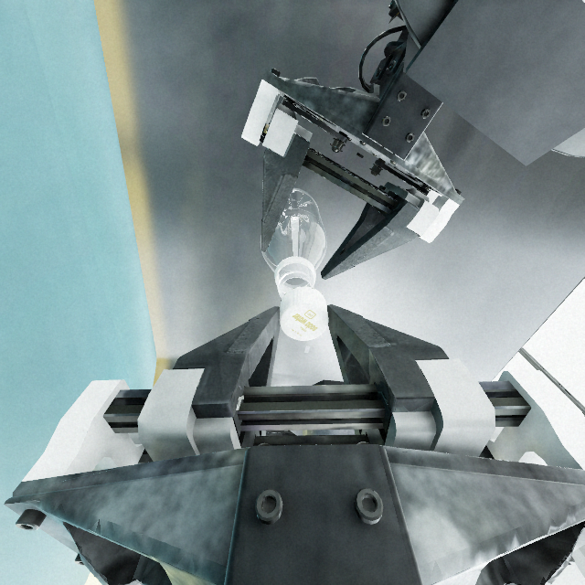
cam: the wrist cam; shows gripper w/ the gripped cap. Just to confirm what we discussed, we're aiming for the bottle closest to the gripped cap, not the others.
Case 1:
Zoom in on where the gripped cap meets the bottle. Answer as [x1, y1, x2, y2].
[250, 240, 350, 340]
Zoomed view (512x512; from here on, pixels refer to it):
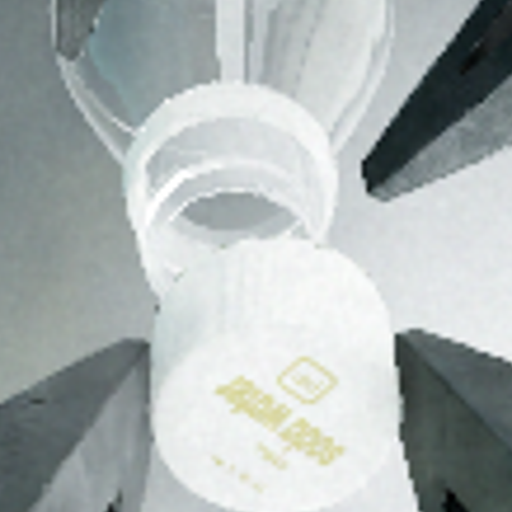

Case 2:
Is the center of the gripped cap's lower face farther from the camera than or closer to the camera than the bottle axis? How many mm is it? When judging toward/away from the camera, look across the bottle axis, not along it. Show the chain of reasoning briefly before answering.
Leading end at (271, 336), bottle at (234, 260)
Gap along the axis ≈ 14.8 mm
Pushed straight on, it lands at (266, 272)
Its miss has a component of 14.6 px farther from the camera
Scale that way ≈ 6.07 px/mm
Offset = 14.6 / 6.07 = 2.4 mm
Answer: 2.4 mm farther
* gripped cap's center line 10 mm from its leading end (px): (273, 383)
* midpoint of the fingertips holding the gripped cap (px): (271, 345)
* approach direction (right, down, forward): [-0.01, -0.55, 0.84]
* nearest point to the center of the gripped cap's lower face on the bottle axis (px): (236, 323)
